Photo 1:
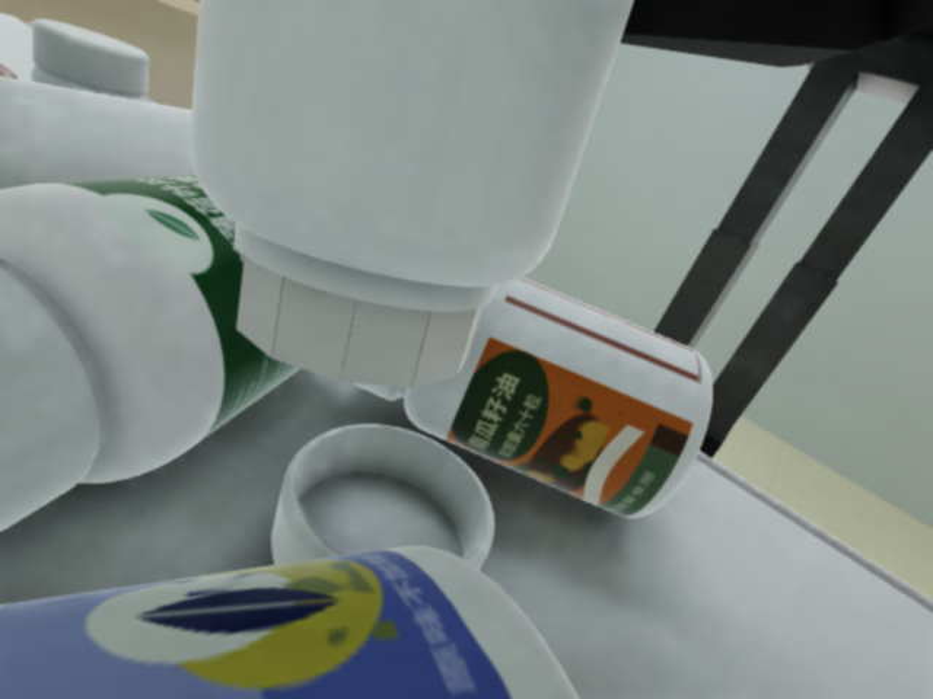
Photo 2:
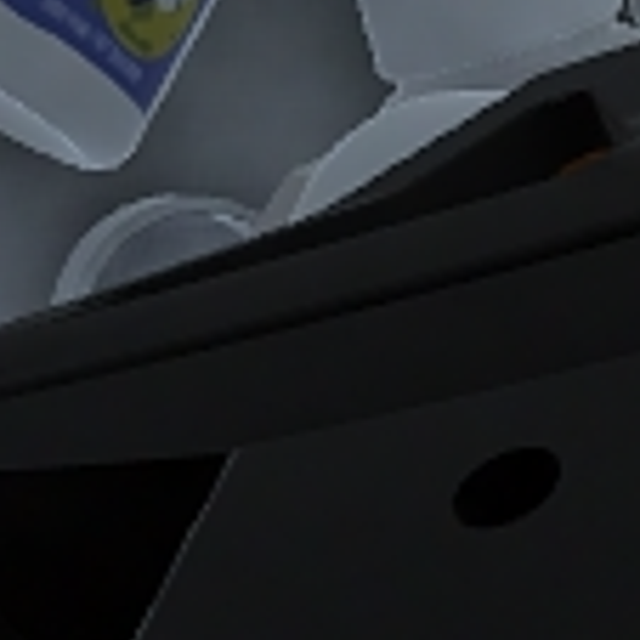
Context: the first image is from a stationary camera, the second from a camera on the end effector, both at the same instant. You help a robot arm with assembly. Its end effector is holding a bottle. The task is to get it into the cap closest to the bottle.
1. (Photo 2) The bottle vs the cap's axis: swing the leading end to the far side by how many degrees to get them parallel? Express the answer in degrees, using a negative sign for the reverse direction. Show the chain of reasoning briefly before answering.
If it were straight, the bottle would be seen about 26° from end-on
It's seen about 33° from end-on
Its tail end leans 33 - 26 = 7° to the far side, so its leading end points to the near side
Answer: 7
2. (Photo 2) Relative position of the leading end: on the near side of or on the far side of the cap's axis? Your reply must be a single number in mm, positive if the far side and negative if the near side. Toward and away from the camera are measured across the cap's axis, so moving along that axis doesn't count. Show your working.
Photo 2: leading end at (360, 281), cap at (204, 337)
Photo 1: leading end at (358, 331), cap at (396, 490)
Let g be the gap along the axis, d the offset away from photo 2's camera, and s the offset downward in photo 2
s ≈ -12.8 mm
In photo 2 it looks 16.3 mm out along the axis: 0.35 g + 0.93 d + 0.09 s = 16.3
In photo 1 it looks 19.4 mm out along the axis: 0.74 g + 0.47 d + 0.49 s = 19.4
Solving: g = 29.9 mm, d = 7.5 mm
Answer: 7.5
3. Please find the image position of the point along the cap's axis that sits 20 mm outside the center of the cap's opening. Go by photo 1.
(430, 404)
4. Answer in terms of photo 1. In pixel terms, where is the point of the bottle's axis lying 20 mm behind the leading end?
(385, 198)
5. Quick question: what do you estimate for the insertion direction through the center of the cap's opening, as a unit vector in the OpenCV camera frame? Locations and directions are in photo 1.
[-0.34, 0.84, 0.43]
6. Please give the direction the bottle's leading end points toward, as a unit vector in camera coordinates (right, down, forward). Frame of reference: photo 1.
[-0.26, 0.90, 0.35]
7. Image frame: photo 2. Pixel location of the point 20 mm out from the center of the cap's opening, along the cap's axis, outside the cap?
(255, 356)
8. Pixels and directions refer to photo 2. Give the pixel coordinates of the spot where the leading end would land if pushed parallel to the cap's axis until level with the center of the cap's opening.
(270, 264)
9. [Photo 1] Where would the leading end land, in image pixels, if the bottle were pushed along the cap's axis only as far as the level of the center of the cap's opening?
(315, 477)
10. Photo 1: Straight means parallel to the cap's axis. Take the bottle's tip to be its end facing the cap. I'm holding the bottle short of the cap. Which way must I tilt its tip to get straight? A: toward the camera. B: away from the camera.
B
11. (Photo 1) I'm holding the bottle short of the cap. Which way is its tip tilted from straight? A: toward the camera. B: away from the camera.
A
